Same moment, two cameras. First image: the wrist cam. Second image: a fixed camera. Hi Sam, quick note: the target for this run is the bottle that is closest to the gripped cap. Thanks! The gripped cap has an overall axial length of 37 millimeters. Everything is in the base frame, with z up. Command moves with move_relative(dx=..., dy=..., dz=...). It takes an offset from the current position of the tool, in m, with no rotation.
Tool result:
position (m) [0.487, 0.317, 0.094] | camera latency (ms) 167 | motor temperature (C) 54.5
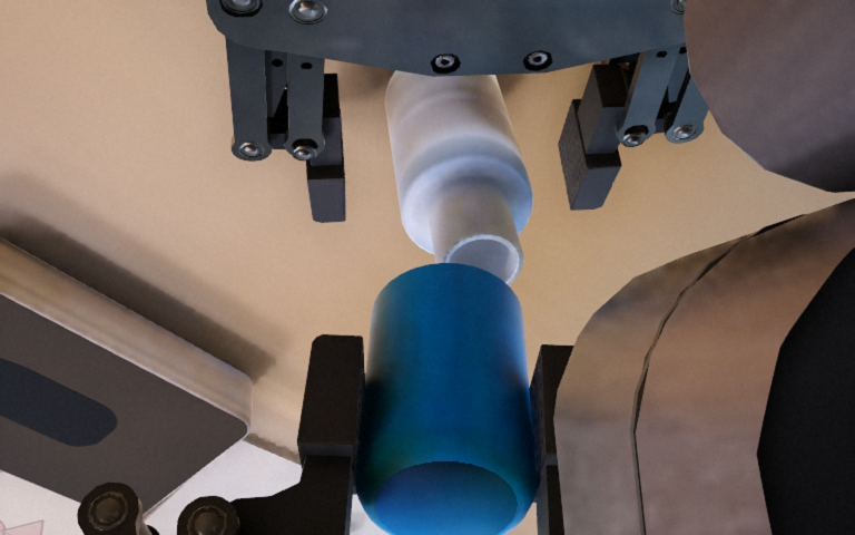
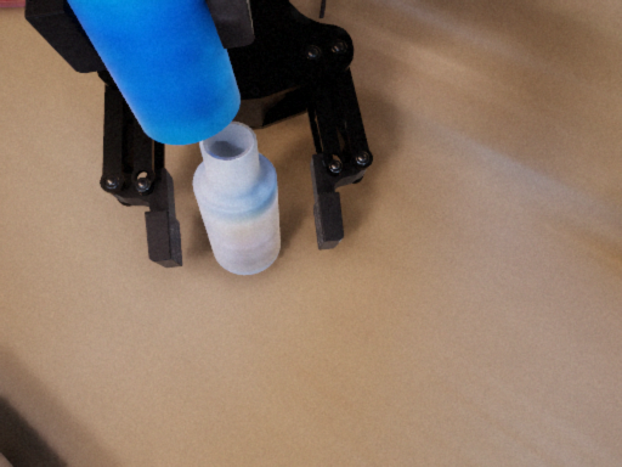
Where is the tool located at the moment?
[0.487, 0.317, 0.094]
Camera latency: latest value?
167 ms
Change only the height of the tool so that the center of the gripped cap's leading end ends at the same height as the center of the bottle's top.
move_relative(dx=0.000, dy=0.000, dz=-0.014)
